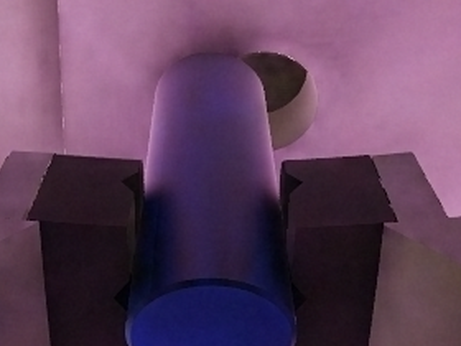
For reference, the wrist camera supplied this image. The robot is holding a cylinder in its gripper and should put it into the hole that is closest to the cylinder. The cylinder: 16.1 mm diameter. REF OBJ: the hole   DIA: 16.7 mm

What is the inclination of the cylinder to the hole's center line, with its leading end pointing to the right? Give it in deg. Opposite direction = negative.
0

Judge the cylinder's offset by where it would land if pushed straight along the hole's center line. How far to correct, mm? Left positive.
-7.6 mm

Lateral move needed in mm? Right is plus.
7.6 mm

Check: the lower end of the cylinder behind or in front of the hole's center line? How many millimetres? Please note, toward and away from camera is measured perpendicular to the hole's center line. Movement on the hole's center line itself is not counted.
2.2 mm in front

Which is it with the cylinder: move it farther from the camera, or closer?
Move it farther from the camera, 2.2 mm.

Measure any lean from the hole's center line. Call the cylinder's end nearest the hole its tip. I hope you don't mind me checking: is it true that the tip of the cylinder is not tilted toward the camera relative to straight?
No

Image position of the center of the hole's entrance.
(261, 103)

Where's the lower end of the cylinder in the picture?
(209, 98)

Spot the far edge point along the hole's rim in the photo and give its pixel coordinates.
(264, 151)

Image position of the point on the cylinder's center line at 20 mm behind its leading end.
(210, 173)

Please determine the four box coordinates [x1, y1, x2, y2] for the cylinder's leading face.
[155, 50, 264, 142]

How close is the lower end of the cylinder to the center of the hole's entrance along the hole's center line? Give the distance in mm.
1.4 mm

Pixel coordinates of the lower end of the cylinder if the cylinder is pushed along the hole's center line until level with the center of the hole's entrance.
(209, 94)
